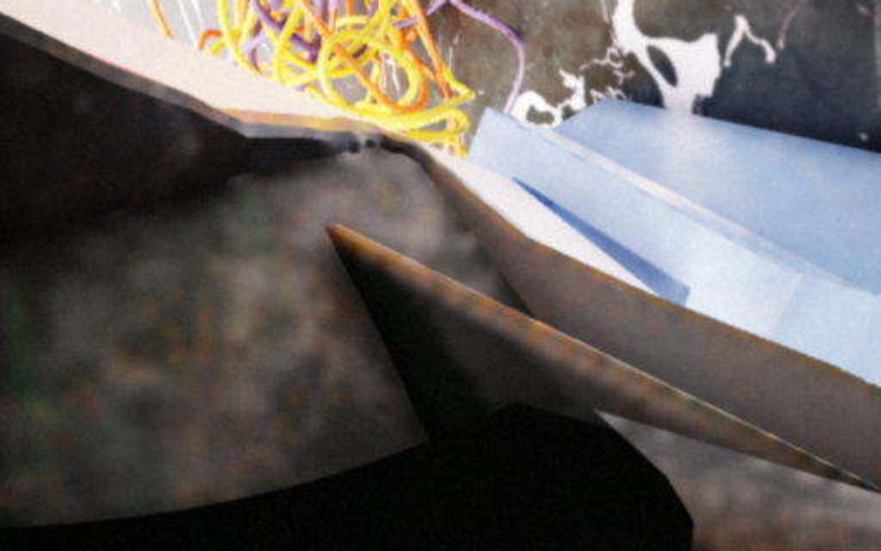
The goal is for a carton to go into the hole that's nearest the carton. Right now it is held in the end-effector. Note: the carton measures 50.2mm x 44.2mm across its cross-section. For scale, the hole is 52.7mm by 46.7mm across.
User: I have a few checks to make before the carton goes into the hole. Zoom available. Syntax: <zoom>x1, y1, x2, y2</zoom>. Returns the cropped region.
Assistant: <zoom>260, 1, 810, 551</zoom>
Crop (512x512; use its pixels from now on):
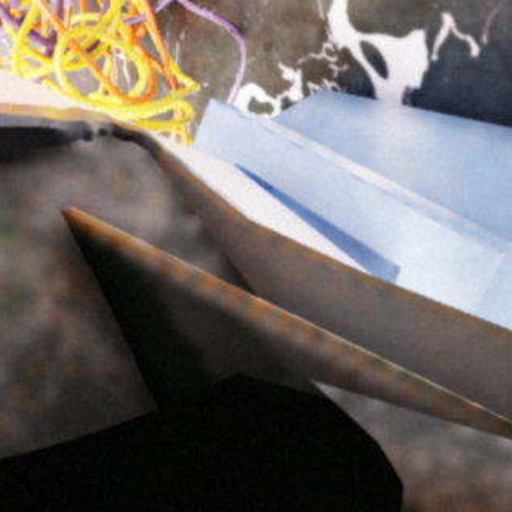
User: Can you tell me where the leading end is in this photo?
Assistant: (241, 317)
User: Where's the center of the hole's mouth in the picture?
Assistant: (256, 319)
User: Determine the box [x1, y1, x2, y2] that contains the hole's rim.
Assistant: [154, 162, 402, 511]
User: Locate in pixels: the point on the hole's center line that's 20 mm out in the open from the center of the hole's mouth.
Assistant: (170, 303)
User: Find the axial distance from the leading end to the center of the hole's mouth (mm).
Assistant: 3.6 mm
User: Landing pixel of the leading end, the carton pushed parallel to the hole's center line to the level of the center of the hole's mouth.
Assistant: (255, 320)
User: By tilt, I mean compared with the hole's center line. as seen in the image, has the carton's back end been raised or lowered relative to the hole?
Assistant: it's been raised.
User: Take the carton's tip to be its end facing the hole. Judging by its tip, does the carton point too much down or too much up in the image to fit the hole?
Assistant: down
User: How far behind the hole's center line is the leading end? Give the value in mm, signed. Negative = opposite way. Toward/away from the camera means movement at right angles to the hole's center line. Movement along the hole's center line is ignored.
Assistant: 0.2
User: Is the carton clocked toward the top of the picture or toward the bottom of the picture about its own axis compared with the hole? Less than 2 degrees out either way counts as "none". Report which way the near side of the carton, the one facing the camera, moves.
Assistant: down
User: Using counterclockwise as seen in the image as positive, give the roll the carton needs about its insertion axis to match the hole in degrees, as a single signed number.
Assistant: 3
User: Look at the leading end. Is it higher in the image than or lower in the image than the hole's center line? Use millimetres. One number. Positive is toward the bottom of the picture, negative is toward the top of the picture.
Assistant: 0.2
